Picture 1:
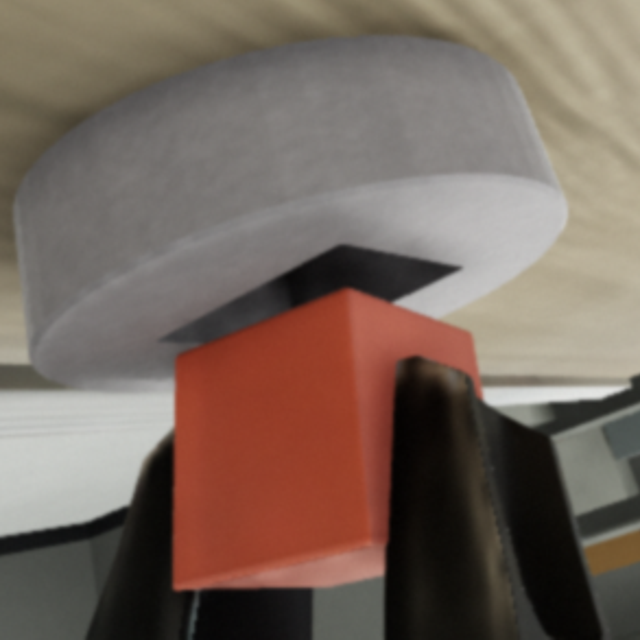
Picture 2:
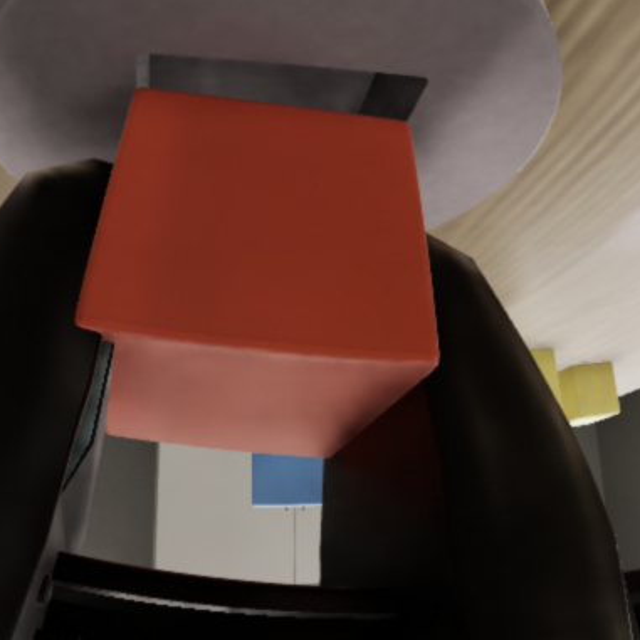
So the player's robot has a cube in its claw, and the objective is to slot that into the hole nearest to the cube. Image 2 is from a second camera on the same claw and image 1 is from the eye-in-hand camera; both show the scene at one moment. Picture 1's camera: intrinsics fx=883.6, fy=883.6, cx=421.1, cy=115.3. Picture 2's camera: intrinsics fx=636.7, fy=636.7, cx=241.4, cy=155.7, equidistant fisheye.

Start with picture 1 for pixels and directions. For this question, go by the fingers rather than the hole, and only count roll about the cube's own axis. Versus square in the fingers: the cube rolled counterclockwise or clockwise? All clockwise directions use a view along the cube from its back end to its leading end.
counterclockwise
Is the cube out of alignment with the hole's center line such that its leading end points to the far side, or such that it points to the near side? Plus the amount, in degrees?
far side, 5 deg
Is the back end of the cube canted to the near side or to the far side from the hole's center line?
near side
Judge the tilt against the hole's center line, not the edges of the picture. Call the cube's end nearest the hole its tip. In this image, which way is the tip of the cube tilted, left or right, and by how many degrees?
Right, 9 degrees
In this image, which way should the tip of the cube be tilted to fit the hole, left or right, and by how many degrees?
Left, 9 degrees
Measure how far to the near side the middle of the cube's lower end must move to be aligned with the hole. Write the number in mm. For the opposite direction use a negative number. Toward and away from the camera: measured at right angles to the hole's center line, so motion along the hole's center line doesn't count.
1.7
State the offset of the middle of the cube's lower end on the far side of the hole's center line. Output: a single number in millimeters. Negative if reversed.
1.7
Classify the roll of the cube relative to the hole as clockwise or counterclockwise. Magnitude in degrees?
counterclockwise, 1 deg
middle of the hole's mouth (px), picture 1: [318, 302]
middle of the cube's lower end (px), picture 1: [329, 341]
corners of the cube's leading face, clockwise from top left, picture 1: [172, 353], [347, 284], [474, 330], [315, 385]
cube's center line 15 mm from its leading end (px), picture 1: [338, 456]
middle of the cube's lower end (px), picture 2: [258, 188]
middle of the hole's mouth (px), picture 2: [267, 146]
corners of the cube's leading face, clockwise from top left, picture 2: [134, 83], [411, 118], [349, 265], [139, 241]
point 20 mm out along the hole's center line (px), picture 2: [269, 301]
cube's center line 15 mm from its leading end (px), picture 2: [250, 297]
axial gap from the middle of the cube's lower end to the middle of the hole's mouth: 5.2 mm
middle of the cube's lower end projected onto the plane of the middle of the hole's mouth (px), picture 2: [258, 152]
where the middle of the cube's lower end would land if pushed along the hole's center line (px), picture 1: [319, 305]
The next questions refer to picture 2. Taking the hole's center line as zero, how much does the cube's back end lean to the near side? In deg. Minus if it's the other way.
10
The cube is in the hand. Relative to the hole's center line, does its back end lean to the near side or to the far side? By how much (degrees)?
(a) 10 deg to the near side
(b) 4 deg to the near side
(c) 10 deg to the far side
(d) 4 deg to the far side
a
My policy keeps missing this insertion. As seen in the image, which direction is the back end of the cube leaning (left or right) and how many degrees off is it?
Left, 3 degrees
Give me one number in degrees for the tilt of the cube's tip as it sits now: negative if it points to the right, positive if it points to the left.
-3°
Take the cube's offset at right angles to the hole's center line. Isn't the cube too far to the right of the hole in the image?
No
